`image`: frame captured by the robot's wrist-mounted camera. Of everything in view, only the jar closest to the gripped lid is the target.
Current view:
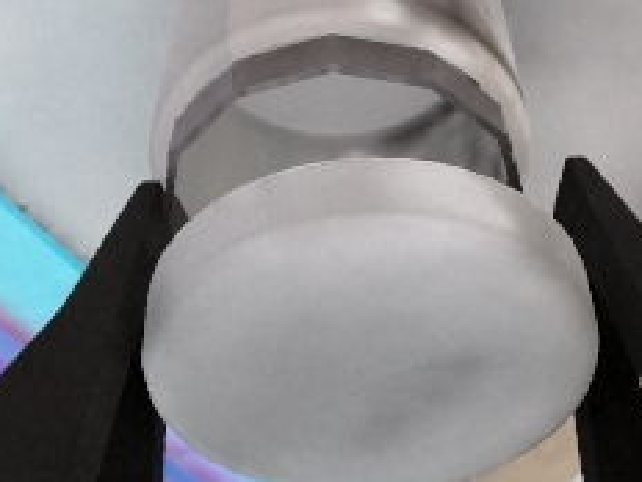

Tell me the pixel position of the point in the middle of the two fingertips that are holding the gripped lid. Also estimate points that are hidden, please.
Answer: (363, 195)

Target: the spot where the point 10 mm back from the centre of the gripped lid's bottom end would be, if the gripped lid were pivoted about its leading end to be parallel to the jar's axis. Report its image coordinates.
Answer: (372, 379)

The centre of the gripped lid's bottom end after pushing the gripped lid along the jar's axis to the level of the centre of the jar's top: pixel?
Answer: (363, 224)

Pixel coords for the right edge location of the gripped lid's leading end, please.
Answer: (586, 310)

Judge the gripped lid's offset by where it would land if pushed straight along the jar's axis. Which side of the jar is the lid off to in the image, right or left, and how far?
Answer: Right, 3 mm

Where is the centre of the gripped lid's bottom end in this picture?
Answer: (368, 321)

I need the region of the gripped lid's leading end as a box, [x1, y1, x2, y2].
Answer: [147, 157, 588, 442]

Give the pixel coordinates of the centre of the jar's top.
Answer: (342, 213)

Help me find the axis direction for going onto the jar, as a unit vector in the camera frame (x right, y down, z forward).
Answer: [-0.11, -0.70, 0.71]

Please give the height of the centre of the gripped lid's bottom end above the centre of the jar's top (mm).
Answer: 19

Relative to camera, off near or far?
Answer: Far

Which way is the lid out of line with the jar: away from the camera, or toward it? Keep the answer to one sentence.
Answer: It is out of line away from the camera.

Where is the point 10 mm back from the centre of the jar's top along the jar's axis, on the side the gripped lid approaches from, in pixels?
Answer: (343, 263)

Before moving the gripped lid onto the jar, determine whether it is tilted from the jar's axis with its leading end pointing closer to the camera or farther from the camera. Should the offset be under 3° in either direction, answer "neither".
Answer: neither

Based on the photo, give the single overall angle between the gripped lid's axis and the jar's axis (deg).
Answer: 1
